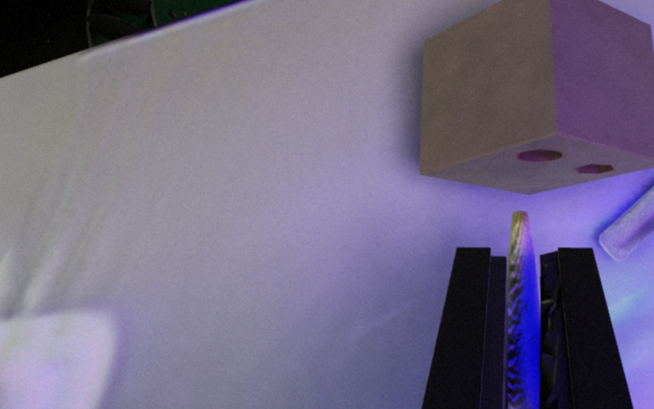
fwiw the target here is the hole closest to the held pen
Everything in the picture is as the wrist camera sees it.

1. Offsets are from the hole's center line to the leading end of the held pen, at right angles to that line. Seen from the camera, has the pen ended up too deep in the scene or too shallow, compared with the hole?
Too deep
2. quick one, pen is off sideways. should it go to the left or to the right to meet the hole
to the right
